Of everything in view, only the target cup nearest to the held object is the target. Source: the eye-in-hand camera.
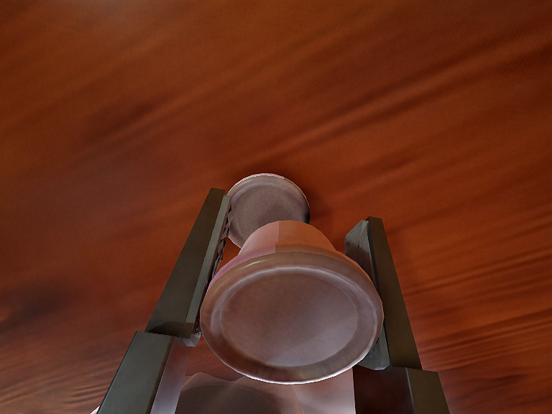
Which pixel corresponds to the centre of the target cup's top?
[265, 219]

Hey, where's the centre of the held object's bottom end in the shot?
[286, 259]

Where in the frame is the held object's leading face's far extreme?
[283, 294]

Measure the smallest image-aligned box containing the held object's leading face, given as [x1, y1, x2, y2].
[240, 218, 333, 294]

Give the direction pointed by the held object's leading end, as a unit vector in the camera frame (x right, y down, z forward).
[0.01, -0.40, 0.92]

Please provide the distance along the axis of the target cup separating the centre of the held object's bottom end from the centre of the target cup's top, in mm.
30.2 mm

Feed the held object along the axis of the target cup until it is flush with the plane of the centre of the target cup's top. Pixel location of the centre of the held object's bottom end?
[285, 218]

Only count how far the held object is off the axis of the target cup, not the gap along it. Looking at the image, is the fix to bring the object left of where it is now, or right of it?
The fix is to bring it left.

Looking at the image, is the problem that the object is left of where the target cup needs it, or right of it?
It's right of it.

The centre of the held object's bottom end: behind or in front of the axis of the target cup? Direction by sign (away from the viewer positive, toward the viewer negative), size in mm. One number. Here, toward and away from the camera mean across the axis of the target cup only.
-1.4

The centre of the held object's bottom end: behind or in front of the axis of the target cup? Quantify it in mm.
In front, 1.4 mm
